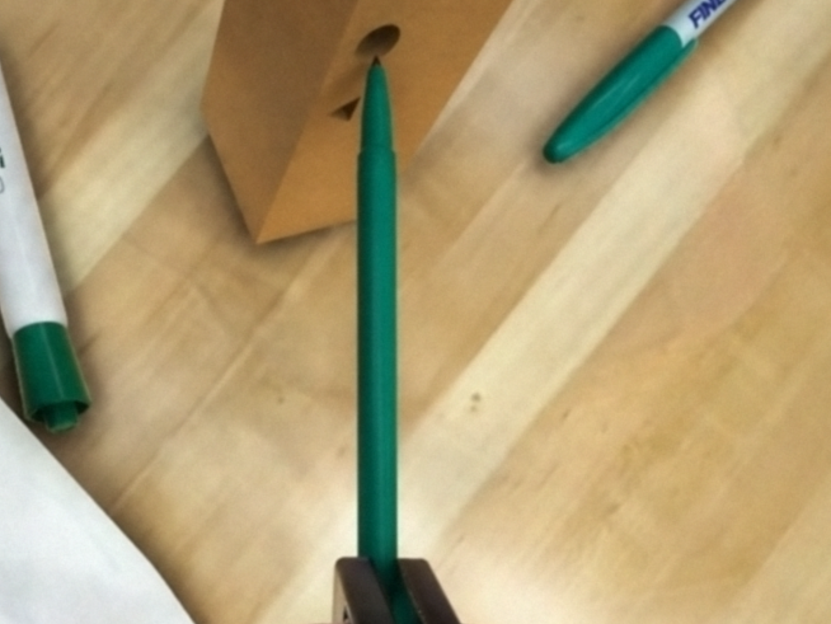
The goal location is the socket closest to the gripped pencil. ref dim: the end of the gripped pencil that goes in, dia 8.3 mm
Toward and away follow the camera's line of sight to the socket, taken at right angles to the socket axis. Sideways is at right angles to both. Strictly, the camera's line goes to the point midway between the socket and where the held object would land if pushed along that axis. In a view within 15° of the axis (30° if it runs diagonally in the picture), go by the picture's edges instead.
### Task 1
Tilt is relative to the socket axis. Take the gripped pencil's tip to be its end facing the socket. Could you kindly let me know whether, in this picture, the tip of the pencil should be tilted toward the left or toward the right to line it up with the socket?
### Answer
The tip should be tilted toward the left.
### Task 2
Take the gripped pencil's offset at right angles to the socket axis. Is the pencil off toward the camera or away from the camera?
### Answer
away from the camera
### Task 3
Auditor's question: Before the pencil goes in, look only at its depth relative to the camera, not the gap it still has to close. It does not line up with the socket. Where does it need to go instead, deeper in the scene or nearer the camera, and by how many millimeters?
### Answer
Nearer the camera, 3 mm
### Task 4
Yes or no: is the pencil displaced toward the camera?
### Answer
No
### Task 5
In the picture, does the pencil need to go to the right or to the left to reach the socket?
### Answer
It needs to go to the right.
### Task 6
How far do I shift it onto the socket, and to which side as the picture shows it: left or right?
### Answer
1 mm to the right
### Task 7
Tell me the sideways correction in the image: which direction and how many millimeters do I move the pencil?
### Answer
Right, 1 mm
